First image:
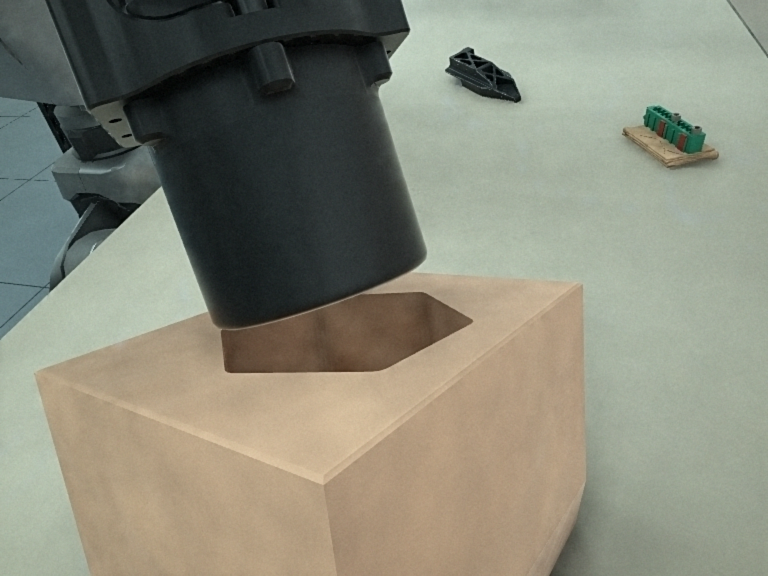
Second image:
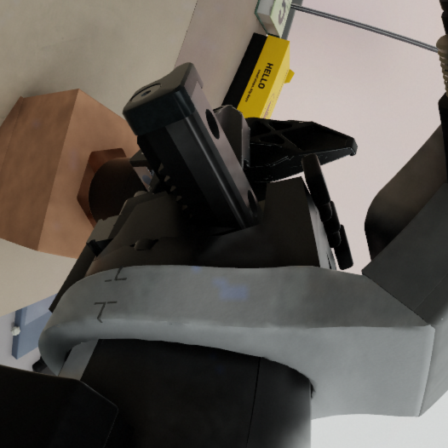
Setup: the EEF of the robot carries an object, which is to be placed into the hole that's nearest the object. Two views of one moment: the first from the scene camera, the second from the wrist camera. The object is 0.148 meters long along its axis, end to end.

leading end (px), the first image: (324, 293)
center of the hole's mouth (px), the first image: (340, 325)
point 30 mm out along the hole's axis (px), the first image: (323, 195)
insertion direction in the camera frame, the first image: [0.10, 0.96, 0.25]
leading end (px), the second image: (119, 196)
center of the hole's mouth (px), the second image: (110, 190)
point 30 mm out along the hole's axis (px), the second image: (148, 192)
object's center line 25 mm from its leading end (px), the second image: (146, 198)
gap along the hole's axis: 8.8 mm
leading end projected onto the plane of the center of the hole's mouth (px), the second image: (109, 195)
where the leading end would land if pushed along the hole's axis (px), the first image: (329, 330)
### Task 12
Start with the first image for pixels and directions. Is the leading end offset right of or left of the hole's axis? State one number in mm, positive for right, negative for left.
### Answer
-2.7
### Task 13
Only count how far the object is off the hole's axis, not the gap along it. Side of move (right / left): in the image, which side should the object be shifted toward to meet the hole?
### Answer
Right
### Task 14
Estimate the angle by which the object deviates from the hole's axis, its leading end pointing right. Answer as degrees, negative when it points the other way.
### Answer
11
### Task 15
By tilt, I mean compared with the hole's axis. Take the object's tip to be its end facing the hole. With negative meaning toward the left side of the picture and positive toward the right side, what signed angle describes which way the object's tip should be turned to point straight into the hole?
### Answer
-11°
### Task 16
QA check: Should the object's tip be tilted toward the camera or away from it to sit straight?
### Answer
The tip should be tilted 8° away from the camera.
